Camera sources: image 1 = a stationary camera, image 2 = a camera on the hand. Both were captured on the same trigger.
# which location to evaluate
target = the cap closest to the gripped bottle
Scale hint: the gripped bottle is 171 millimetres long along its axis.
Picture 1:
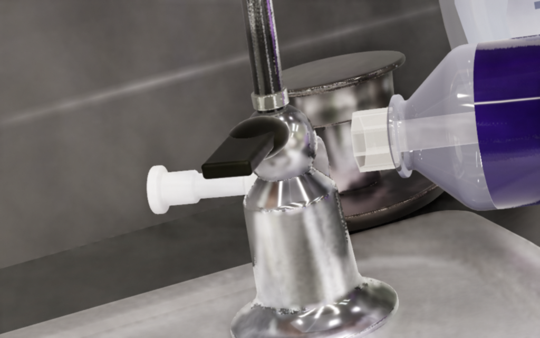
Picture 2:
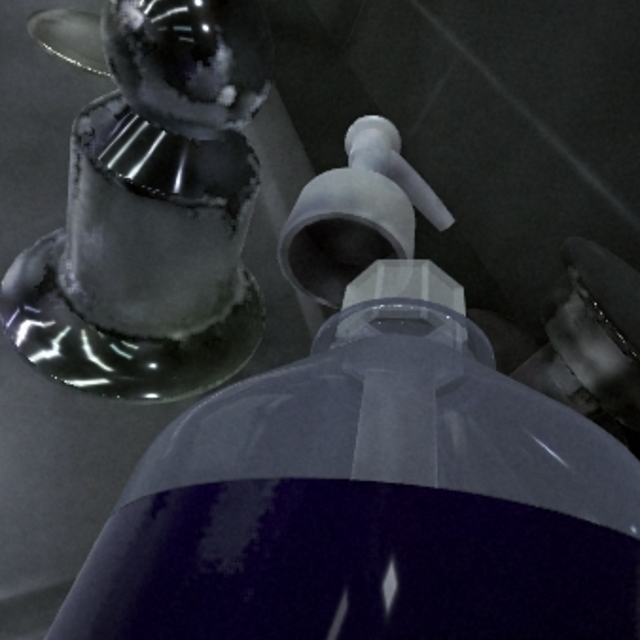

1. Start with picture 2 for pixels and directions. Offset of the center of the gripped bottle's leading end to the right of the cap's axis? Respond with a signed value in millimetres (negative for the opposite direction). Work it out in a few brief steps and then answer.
Leading end at (404, 304), cap at (343, 265)
Gap along the axis ≈ 10.5 mm
Pushed straight in, it lands at (408, 261)
Its miss has a component of 62.9 px to the right
Scale that way ≈ 5.75 px/mm
Offset = 62.9 / 5.75 = 10.9 mm
Answer: 10.9
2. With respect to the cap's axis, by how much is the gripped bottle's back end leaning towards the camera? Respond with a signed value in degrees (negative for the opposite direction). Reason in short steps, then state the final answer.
If it were straight, the gripped bottle would be seen about 46° from end-on
It's seen about 43° from end-on
Its back end leans 46 - 43 = 3° nearer to the camera, so its leading end points further from the camera
Answer: 3
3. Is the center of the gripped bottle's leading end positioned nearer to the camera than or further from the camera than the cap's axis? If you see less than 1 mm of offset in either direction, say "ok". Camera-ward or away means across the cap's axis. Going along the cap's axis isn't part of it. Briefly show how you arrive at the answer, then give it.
Picture 2: leading end at (404, 304), cap at (343, 265)
Picture 1: leading end at (359, 141), cap at (320, 177)
Let g be the gap along the axis, d the offset away from picture 2's camera, and s the offset to the right in picture 2
s ≈ 10.9 mm
In picture 2 it looks 3.4 mm out along the axis: 0.67 g + 0.74 d - 0.08 s = 3.4
In picture 1 it looks 11.7 mm out along the axis: 0.97 g + 0.15 d + 0.19 s = 11.7
Solving: g = 10.5 mm, d = -3.7 mm
Answer: nearer
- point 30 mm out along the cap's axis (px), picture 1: (423, 170)
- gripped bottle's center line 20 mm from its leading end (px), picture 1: (426, 133)
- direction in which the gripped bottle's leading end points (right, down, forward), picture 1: [-0.95, 0.11, 0.28]
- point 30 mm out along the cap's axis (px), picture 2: (304, 418)
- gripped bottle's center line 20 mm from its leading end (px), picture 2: (397, 418)
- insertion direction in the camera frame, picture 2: [0.12, -0.70, 0.70]
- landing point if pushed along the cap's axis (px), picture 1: (324, 143)
